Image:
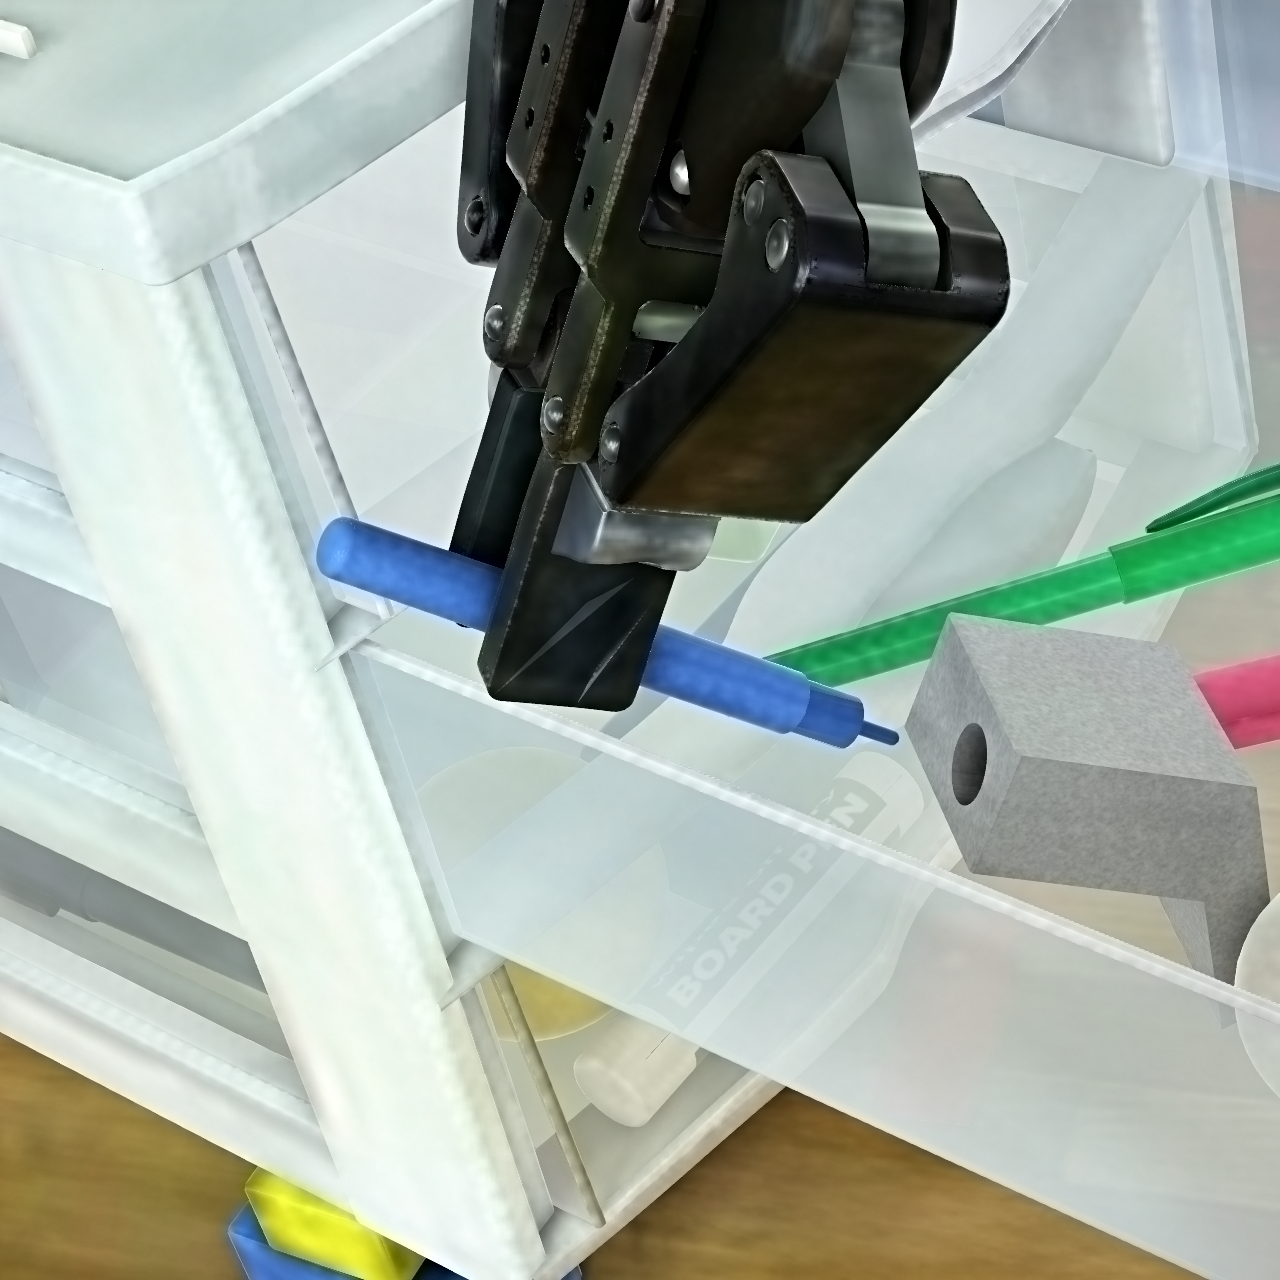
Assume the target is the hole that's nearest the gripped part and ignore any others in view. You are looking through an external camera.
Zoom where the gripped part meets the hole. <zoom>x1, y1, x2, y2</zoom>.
<zoom>570, 580, 990, 1000</zoom>
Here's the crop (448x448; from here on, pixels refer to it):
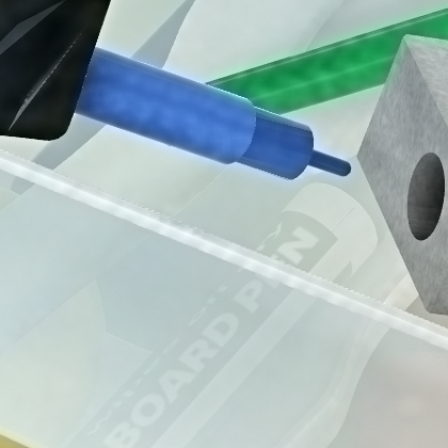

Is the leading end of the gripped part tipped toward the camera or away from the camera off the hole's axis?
Away

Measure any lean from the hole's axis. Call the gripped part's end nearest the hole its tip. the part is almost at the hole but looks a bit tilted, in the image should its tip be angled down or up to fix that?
its tip should be angled up.

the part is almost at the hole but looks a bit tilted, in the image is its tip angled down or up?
its tip is angled down.

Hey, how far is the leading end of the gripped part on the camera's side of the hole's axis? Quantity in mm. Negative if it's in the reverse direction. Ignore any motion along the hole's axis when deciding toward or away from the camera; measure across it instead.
1.9

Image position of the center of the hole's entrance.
(425, 196)

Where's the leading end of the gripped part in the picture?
(349, 170)

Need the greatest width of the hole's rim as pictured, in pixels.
89 px

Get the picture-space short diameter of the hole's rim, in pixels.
36 px

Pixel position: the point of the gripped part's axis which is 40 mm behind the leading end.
(117, 90)

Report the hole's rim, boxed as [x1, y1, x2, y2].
[407, 152, 444, 240]

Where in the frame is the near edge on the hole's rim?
(444, 198)

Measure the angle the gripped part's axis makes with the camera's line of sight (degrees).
55 deg

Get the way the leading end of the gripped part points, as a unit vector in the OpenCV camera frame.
[0.82, 0.28, 0.51]

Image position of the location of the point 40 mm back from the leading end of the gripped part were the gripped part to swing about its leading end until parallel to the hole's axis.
(79, 134)

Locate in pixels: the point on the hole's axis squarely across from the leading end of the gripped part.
(342, 185)

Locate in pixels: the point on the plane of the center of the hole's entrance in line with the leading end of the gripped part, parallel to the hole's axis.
(433, 181)
